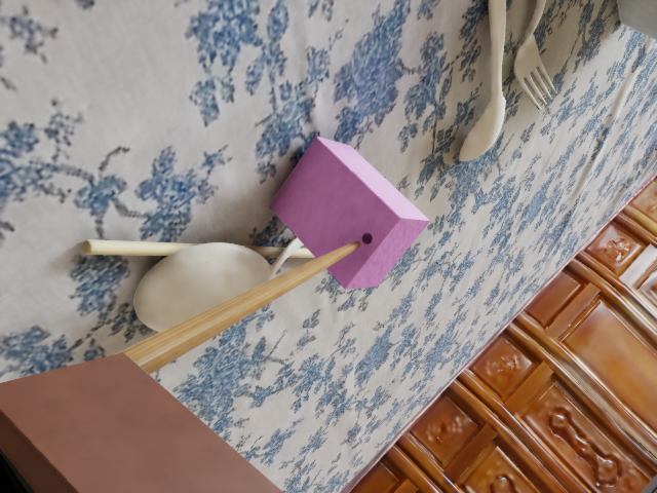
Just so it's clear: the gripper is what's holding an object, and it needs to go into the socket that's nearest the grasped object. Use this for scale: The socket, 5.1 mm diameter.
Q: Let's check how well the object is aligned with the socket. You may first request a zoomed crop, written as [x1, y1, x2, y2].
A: [300, 180, 410, 290]
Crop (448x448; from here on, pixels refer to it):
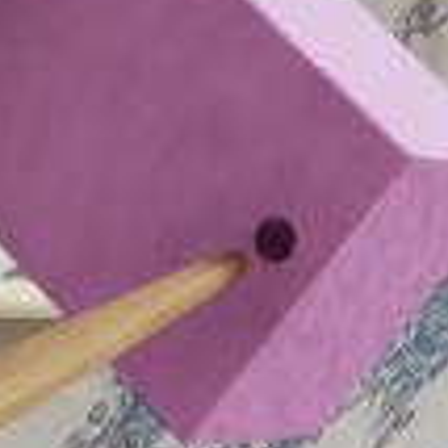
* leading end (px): (238, 261)
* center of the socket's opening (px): (275, 240)
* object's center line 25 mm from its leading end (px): (169, 298)
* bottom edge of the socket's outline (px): (274, 264)
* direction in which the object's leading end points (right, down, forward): [0.32, -0.15, 0.94]
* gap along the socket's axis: 1.5 mm
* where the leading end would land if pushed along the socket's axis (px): (244, 261)
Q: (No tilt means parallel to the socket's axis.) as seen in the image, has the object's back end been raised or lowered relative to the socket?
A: it's been lowered.
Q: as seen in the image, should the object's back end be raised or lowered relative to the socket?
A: it should be raised.
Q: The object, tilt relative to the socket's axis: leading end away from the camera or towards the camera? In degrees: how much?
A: 14 deg away
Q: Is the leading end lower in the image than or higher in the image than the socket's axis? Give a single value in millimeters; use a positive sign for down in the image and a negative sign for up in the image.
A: 2.4
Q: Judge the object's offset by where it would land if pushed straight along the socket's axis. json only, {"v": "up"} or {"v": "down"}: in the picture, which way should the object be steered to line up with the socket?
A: {"v": "up"}
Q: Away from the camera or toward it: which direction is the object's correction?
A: Toward the camera.
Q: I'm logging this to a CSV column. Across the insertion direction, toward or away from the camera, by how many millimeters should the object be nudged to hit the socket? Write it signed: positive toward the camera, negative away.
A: 3.7
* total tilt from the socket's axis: 17 deg
